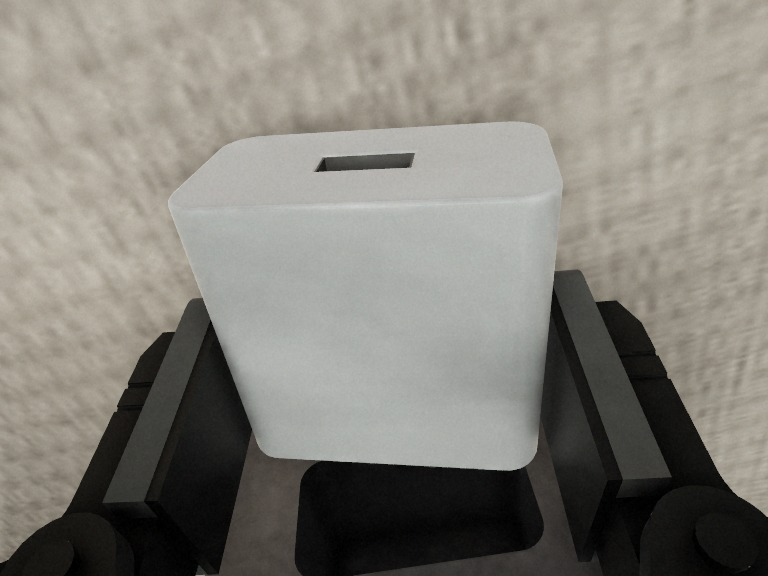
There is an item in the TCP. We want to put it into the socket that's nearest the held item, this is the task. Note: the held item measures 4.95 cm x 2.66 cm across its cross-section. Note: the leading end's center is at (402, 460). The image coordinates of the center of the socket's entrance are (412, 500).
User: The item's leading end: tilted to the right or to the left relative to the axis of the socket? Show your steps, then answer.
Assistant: Leading end at (402, 460)
50 mm back along its center line: (374, 254)
If it were straight, that would be at (355, 257)
The difference has a component of 19.3 px to the right
At about 6.57 px/mm, that's 19.3 / 6.57 = 2.9 mm
Its tail end leans asin(2.9 / 50) = 3° that way, so its leading end points to the left
So: left
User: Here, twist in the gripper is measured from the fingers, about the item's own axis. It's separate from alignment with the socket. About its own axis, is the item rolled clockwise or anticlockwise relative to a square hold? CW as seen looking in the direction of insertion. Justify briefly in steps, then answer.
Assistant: Across its leading end, its midline runs from (368, 458) to (436, 462)
Square in the fingers, that would run from (368, 462) to (436, 458)
So it's rolled about 7° clockwise
So: clockwise
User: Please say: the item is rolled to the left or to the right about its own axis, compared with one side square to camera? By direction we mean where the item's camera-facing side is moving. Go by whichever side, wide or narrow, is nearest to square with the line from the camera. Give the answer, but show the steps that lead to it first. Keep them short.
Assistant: Across its leading end, its midline runs from (368, 458) to (436, 462)
Square to the camera, that would run from (368, 465) to (436, 455)
So it's rolled about 13° to the left
So: left
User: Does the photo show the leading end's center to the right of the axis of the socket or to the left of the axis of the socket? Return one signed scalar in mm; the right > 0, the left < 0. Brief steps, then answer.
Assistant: Leading end at (402, 460), socket at (412, 500)
Gap along the axis ≈ 11.3 mm
Pushed straight in, it lands at (409, 492)
Its miss has a component of 1.2 px to the left
Scale that way ≈ 4.6 px/mm
Offset = 1.2 / 4.6 = 0.3 mm
So: -0.3
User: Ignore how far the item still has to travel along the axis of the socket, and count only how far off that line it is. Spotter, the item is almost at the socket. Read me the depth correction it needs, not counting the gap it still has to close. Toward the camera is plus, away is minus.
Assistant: +2.0 mm
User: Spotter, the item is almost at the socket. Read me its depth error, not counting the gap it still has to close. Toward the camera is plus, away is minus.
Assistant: -2.0 mm
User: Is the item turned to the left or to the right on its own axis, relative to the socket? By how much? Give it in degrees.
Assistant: left, 12 degrees
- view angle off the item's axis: 37 degrees
